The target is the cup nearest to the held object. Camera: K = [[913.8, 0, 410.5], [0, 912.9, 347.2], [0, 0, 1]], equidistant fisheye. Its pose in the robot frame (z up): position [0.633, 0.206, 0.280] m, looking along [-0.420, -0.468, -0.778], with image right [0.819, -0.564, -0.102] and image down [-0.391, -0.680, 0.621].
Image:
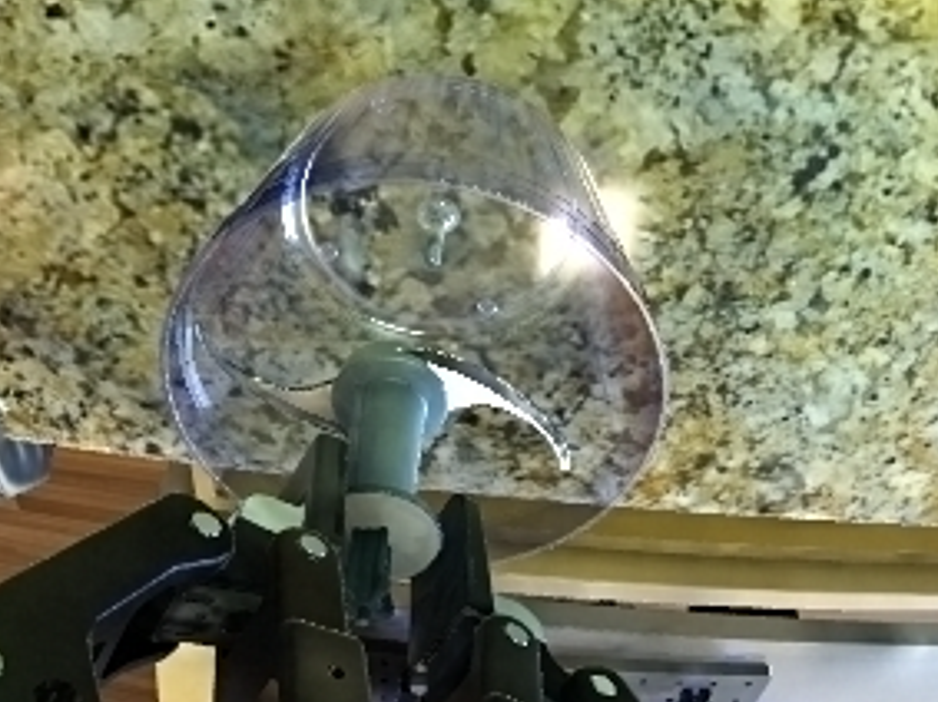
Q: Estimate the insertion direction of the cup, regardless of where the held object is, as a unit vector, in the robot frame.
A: [0.00, 0.00, -1.00]
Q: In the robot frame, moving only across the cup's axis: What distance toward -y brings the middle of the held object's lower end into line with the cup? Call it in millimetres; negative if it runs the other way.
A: 10.4
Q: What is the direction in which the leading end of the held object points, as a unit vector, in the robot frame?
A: [-0.11, -0.05, -0.99]
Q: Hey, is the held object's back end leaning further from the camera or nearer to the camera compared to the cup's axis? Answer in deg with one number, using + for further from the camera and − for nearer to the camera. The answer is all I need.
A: -6
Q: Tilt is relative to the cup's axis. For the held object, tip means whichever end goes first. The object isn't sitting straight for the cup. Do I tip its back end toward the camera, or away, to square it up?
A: Away
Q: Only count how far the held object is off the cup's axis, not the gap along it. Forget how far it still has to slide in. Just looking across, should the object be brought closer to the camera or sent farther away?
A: farther away
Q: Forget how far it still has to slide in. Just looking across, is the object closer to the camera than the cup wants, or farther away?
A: closer
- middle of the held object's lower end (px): (391, 381)
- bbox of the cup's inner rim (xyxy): [168, 183, 659, 561]
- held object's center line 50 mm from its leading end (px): (378, 517)
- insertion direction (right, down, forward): [0.10, -0.62, 0.78]
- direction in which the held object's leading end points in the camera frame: [0.04, -0.54, 0.84]
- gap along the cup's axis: 1.8 mm
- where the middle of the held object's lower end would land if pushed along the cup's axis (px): (392, 376)
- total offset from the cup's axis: 10.7 mm
